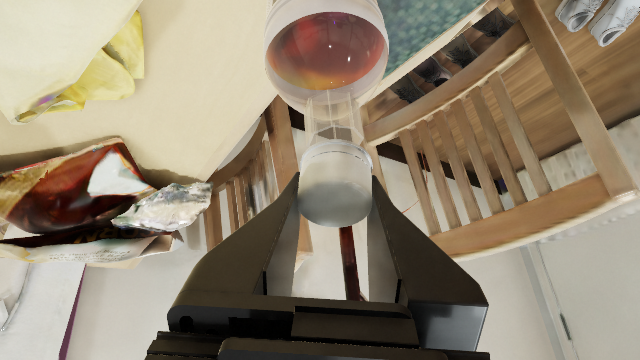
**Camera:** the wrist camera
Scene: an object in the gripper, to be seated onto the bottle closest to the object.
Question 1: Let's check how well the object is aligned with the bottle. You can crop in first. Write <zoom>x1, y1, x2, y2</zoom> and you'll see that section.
<zoom>260, 110, 410, 260</zoom>
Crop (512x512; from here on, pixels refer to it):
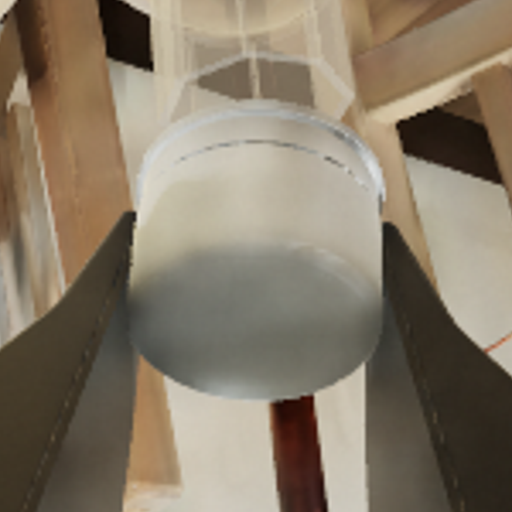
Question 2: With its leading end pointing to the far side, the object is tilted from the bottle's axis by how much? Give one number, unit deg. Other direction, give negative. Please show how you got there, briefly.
If it were straight, the object would be seen about 60° from end-on
It's seen about 46° from end-on
Its tail end leans 60 - 46 = 14° to the near side, so its leading end points to the far side
Answer: 14
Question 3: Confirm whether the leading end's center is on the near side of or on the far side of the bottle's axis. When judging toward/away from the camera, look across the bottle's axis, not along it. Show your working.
Leading end at (260, 190), bottle at (256, 110)
Gap along the axis ≈ 10.3 mm
Pushed straight on, it lands at (252, 123)
Its miss has a component of 12.7 px to the far side
Scale that way ≈ 4.11 px/mm
Offset = 12.7 / 4.11 = 3.1 mm
Answer: far side
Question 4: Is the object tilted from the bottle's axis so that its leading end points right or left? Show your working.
Leading end at (260, 190)
20 mm back along its center line: (255, 309)
If it were straight, that would be at (275, 330)
The difference has a component of 16.8 px left
At about 8.26 px/mm, that's 16.8 / 8.26 = 2.0 mm
Its tail end leans asin(2.0 / 20) = 6° that way, so its leading end points right
Answer: right
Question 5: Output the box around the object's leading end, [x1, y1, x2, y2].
[138, 97, 383, 270]
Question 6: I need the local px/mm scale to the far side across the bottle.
4.2
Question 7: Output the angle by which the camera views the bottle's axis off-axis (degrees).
57
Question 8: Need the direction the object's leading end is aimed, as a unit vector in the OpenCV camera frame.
[0.05, -0.74, 0.67]
